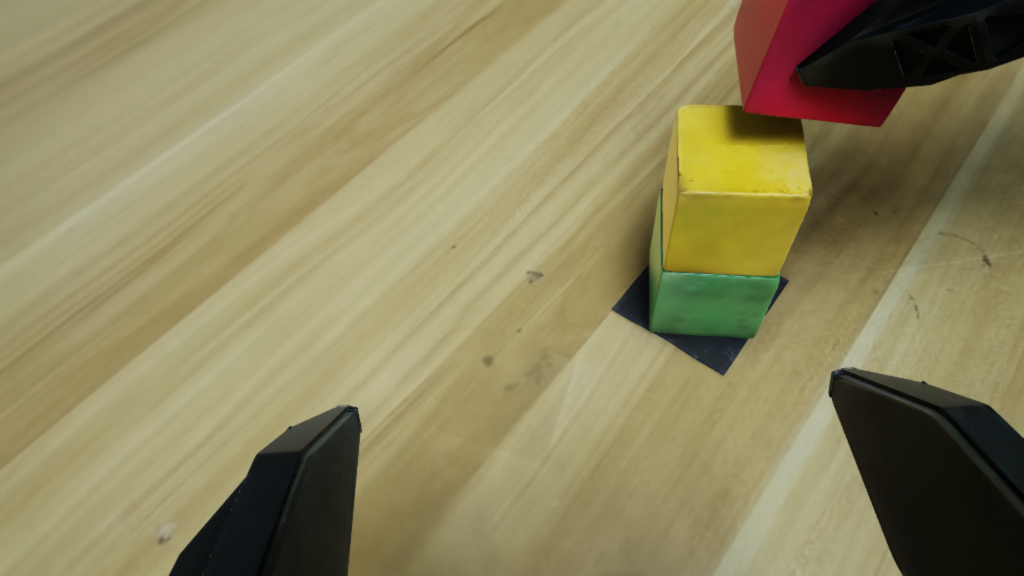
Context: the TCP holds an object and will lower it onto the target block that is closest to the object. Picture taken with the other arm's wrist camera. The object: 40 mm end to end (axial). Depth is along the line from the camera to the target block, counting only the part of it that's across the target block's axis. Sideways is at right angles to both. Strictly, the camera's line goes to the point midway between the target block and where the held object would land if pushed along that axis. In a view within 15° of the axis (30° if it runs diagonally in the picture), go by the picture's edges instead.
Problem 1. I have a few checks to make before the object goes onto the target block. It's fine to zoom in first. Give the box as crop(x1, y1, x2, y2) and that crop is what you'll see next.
crop(530, 0, 980, 450)
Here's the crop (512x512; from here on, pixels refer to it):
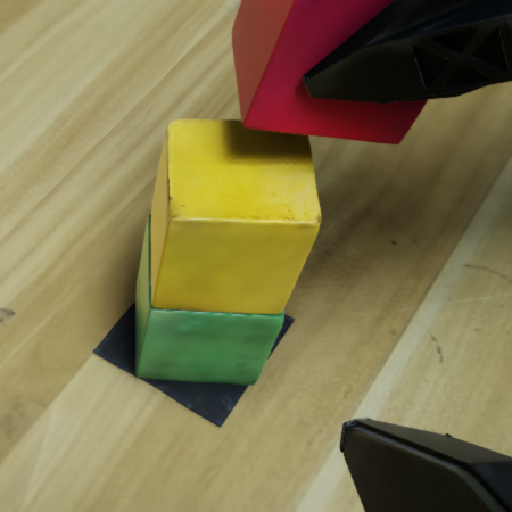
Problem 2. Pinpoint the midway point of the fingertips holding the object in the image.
(305, 37)
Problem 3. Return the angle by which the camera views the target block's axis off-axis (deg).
48
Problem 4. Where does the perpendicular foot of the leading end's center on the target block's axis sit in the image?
(251, 129)
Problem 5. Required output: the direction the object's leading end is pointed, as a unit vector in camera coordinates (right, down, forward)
[-0.05, 0.56, 0.82]
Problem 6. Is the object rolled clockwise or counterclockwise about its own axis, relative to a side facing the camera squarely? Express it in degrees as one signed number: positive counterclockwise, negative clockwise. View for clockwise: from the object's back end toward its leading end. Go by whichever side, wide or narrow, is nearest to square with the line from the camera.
+23
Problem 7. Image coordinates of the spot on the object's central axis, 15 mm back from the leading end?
(333, 37)
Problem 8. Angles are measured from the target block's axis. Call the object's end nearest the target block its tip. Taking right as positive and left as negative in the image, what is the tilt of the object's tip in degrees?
-6°
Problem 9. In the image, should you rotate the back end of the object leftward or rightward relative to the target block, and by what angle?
Leftward, 6°
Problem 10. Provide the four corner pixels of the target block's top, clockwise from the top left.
(164, 116), (306, 119), (326, 224), (169, 218)
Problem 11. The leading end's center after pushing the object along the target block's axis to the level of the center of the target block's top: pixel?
(296, 125)
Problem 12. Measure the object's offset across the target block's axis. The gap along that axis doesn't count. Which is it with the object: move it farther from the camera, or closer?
Move it closer to the camera, 21.2 mm.
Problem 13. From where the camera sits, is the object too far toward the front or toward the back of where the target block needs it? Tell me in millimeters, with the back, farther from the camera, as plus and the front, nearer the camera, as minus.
+21.2 mm
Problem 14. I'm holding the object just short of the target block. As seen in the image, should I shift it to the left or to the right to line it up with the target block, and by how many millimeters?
To the left, 10.4 mm
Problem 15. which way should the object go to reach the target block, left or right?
left
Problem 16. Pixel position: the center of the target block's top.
(240, 167)
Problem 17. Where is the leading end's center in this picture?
(309, 86)
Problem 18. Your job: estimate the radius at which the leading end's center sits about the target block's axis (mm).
23.6
